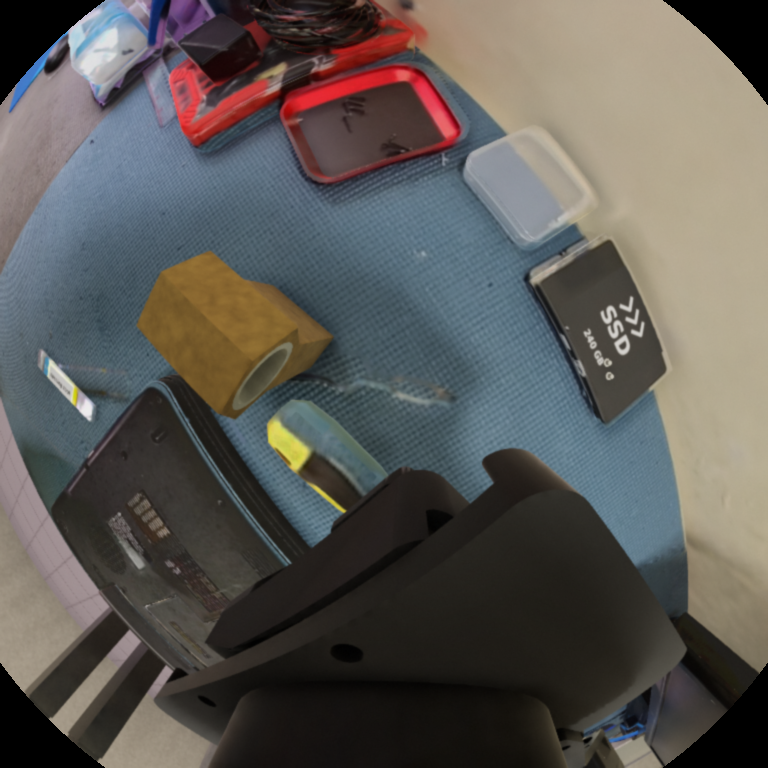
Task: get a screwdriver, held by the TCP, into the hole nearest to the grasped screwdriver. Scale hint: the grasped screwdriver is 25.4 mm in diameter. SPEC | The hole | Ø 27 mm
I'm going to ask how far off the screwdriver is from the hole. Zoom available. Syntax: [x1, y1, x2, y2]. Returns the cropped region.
[170, 330, 370, 530]
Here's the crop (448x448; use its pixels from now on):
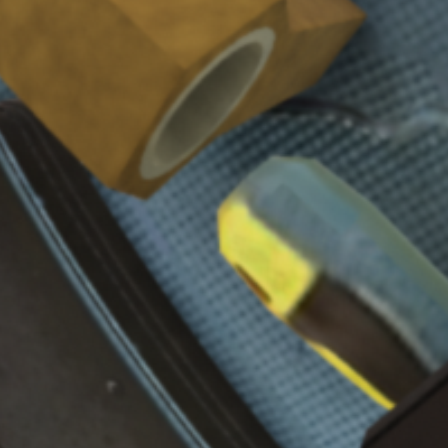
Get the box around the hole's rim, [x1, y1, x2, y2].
[152, 41, 263, 166]
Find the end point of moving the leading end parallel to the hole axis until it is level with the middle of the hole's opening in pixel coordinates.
(191, 135)
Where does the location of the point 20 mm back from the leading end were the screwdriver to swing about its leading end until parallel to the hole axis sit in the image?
(332, 258)
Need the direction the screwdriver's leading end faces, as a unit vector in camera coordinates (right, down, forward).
[-0.72, -0.69, -0.04]
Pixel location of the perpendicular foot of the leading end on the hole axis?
(261, 151)
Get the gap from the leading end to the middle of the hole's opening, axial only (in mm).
11.7
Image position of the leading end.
(242, 180)
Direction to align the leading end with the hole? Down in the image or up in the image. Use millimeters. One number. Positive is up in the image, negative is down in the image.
5.8
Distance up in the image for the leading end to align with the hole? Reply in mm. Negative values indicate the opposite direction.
5.8
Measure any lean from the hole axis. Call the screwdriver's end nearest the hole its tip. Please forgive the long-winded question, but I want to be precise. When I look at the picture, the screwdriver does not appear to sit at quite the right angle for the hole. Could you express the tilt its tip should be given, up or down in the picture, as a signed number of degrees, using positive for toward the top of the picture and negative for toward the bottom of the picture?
-4°
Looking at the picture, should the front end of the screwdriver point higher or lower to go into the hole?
lower
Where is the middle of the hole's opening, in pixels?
(209, 104)
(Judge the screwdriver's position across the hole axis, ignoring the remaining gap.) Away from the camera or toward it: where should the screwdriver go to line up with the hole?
Toward it
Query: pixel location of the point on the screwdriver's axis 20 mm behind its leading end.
(327, 264)
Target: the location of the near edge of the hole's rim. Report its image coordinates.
(193, 87)
